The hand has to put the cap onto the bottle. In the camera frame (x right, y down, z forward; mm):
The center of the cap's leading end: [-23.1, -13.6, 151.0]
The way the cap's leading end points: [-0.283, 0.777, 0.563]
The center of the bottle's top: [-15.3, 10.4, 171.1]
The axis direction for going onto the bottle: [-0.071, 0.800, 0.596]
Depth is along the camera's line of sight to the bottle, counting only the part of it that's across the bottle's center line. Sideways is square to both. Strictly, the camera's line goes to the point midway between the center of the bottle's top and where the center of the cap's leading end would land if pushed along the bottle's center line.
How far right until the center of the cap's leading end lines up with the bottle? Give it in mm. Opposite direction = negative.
10
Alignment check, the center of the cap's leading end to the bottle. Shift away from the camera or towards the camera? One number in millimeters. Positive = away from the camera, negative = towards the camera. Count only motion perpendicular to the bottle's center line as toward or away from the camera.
1
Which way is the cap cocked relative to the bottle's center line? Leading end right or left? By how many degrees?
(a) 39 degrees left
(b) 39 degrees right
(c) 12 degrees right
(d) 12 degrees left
d
